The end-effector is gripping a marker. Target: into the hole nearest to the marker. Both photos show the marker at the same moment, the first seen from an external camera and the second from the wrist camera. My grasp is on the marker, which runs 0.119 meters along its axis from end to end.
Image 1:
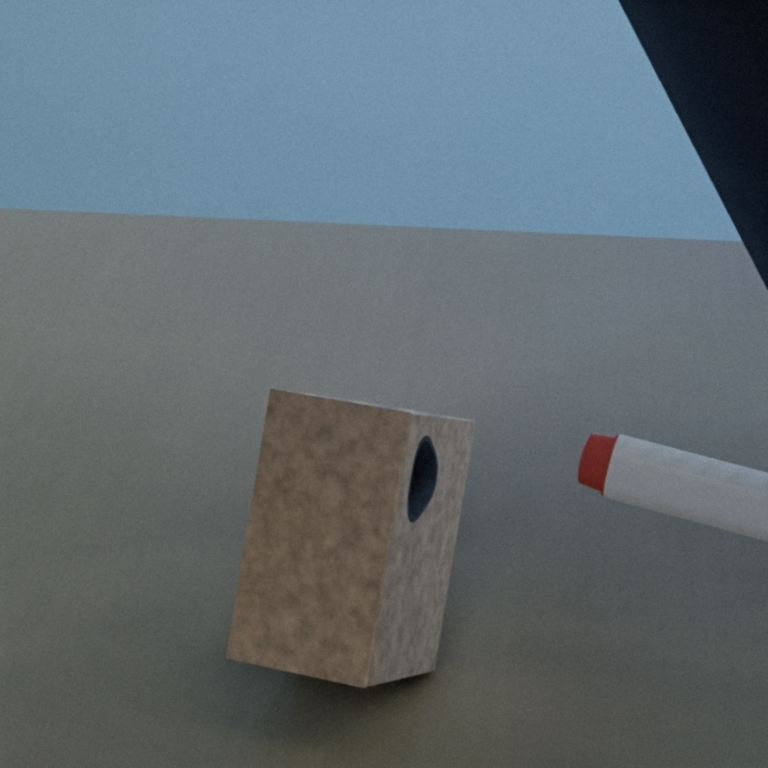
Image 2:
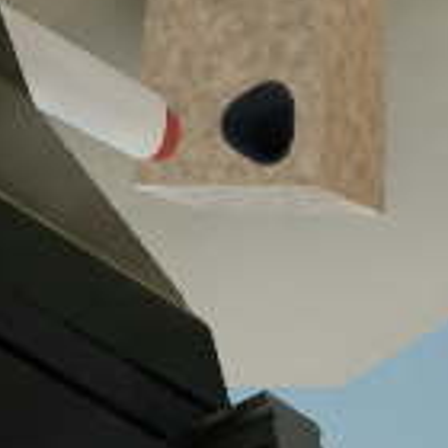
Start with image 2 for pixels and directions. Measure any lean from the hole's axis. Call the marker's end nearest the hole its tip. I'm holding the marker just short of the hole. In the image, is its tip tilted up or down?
Down
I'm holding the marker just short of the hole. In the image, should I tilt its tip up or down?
Up
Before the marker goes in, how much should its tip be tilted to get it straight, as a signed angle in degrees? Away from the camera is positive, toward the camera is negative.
+4°
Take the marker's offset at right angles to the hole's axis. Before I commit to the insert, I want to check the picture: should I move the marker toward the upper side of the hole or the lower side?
Move it toward the upper side in the picture.
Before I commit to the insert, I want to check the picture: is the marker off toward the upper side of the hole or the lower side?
It's off toward the lower side in the picture.
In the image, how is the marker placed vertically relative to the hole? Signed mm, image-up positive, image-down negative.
-10.1 mm
